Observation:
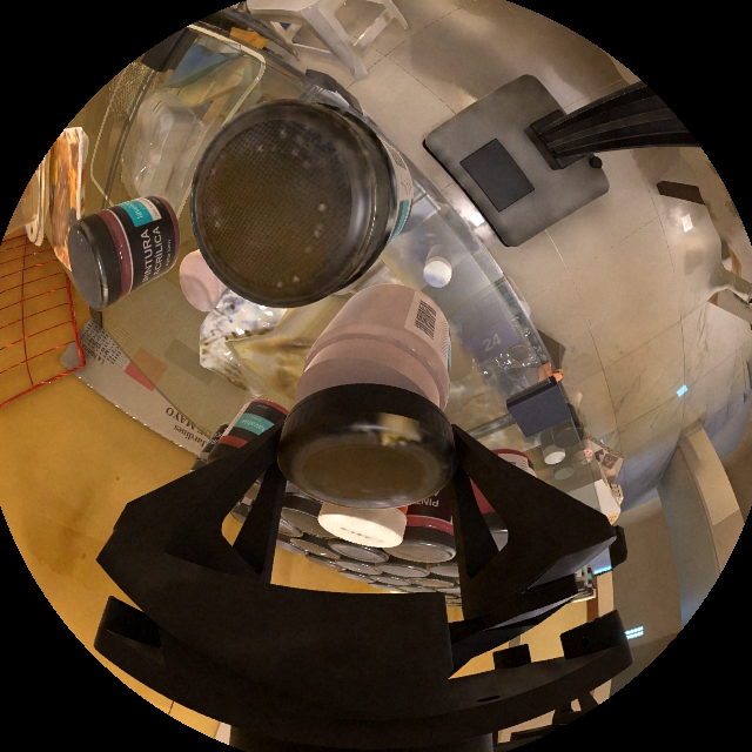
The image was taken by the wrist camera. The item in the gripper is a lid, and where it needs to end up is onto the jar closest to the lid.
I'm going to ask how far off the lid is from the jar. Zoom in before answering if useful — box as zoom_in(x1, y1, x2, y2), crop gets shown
zoom_in(250, 310, 550, 610)
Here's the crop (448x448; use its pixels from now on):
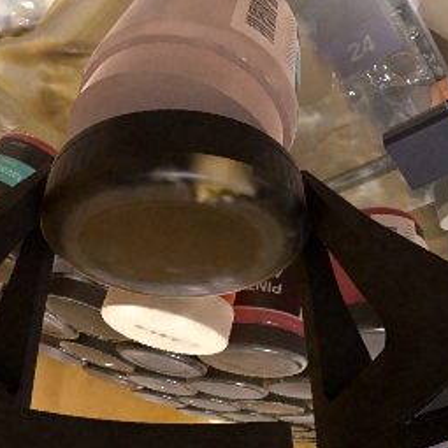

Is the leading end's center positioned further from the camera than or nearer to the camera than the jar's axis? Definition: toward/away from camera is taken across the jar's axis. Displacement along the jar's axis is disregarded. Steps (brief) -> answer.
Leading end at (175, 203), jar at (167, 163)
Gap along the axis ≈ 8.9 mm
Pushed straight on, it lands at (183, 179)
Its miss has a component of 10.3 px further from the camera
Scale that way ≈ 2.25 px/mm
Offset = 10.3 / 2.25 = 4.6 mm
=> Further

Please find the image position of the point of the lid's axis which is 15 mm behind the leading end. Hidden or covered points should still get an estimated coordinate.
(173, 252)

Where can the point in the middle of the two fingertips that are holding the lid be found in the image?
(175, 185)

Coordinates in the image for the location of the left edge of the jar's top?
(65, 126)

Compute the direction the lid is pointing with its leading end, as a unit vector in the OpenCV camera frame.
[0.01, -0.65, 0.76]

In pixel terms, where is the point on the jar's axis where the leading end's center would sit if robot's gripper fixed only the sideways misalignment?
(158, 187)

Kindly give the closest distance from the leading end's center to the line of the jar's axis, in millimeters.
7.2 mm
